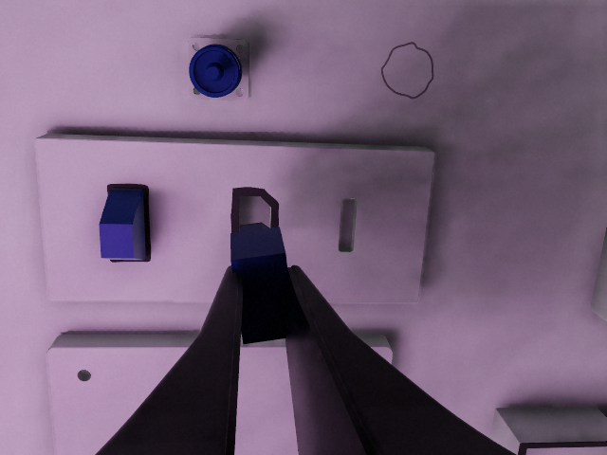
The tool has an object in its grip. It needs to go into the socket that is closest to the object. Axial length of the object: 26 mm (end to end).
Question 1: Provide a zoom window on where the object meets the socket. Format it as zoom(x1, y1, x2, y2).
zoom(190, 150, 350, 310)
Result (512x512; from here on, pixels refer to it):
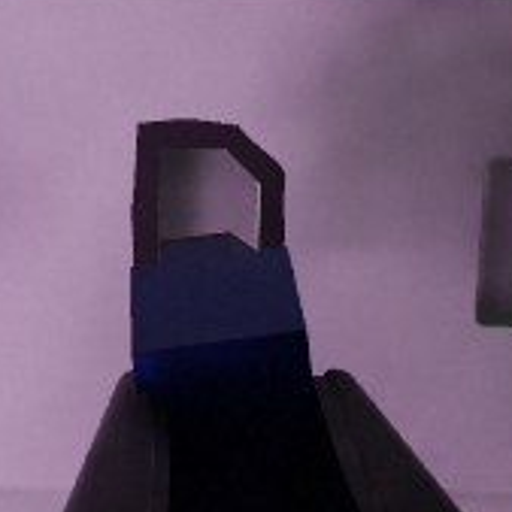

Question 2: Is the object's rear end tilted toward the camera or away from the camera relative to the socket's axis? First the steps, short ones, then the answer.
Leading end at (219,328)
20 mm back along its center line: (232,437)
If it were straight, that would be at (224,419)
The difference has a component of 18.7 px away from the camera
At about 12.92 px/mm, that's 18.7 / 12.92 = 1.4 mm
Its rear end leans asin(1.4 / 20) = 4° that way, so its leading end points toward the camera
Answer: Away
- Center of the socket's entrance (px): (208,241)
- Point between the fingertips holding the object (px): (222,403)
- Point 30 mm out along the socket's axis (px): (213,349)
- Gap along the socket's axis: 24.7 mm
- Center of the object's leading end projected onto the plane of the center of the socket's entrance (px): (214,242)
